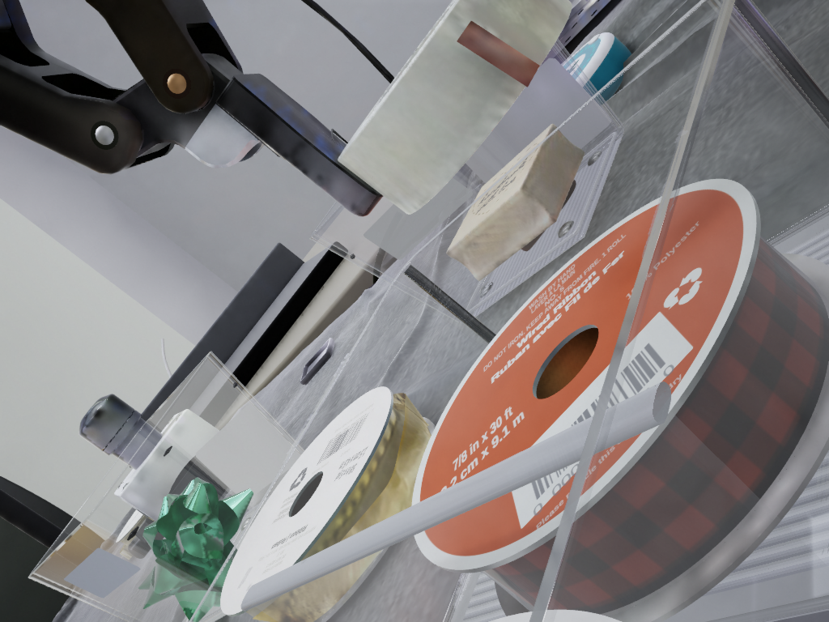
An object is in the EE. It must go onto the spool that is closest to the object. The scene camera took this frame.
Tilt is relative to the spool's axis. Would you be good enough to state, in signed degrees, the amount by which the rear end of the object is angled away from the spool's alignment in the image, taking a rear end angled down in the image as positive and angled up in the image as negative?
+3°
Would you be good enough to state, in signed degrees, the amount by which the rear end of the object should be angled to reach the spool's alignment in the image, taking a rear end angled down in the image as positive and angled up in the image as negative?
-3°
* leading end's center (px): (488, 110)
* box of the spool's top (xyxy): [411, 179, 760, 566]
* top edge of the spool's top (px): (728, 178)
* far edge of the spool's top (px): (521, 305)
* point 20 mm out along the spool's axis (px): (493, 301)
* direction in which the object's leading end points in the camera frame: [0.79, 0.58, 0.19]
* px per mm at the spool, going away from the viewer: 1.7
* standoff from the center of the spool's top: 46 mm
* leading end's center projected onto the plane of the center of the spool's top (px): (647, 252)
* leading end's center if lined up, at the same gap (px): (398, 222)
